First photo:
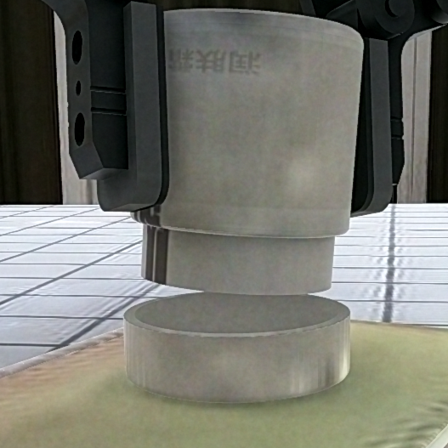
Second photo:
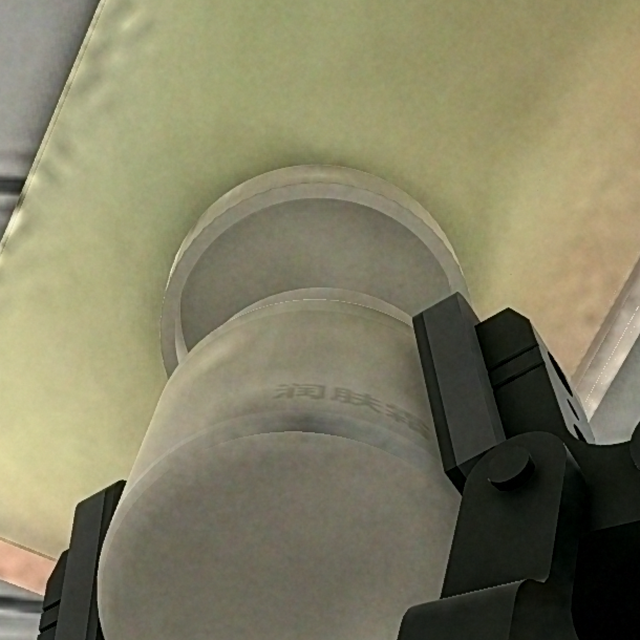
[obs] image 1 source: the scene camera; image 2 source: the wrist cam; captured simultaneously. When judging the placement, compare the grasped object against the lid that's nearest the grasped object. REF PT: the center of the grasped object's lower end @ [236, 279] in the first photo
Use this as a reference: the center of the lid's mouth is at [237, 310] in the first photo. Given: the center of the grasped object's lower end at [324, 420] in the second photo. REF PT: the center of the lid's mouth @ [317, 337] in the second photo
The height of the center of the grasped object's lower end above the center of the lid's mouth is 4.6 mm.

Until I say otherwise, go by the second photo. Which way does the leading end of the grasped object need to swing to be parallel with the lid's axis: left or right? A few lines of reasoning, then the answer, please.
Leading end at [324, 420]
50 mm back along its center line: [300, 597]
If it were straight, that would be at [333, 584]
The difference has a component of 33.1 px left
At about 8.57 px/mm, that's 33.1 / 8.57 = 3.9 mm
Its back end leans asin(3.9 / 50) = 4° that way, so its leading end points right
So: Left

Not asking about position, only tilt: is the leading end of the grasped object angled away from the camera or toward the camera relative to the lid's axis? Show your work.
Leading end at [324, 420]
50 mm back along its center line: [300, 597]
If it were straight, that would be at [333, 584]
The difference has a component of 11.7 px away from the camera
At about 7.55 px/mm, that's 11.7 / 7.55 = 1.5 mm
Its back end leans asin(1.5 / 50) = 2° that way, so its leading end points toward the camera
So: Toward

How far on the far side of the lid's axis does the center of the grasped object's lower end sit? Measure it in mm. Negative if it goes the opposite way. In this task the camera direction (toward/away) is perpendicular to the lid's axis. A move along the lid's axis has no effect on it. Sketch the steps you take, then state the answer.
The second photo: leading end at [324, 420], lid at [317, 337]
The first photo: leading end at [236, 279], lid at [237, 310]
Let g be the gap along the axis, d the offset away from the second photo's camera, and s the offset to the right in the second photo
s ≈ 0.2 mm
In the second photo it looks 12.4 mm out along the axis: 0.33 g + 0.94 d = 12.4
In the first photo it looks 6.8 mm out along the axis: 0.98 g + 0.2 d = 6.8
Solving: g = 4.6 mm, d = 11.6 mm
So: 11.6

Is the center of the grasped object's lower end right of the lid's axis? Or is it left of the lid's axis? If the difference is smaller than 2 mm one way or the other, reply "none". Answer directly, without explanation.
none
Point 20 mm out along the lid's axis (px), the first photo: [235, 214]
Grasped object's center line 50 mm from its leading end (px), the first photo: [250, 45]
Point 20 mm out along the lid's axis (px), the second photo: [320, 385]
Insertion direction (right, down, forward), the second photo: [-0.04, -0.36, 0.93]
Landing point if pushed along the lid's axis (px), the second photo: [323, 408]
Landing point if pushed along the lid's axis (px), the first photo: [236, 299]
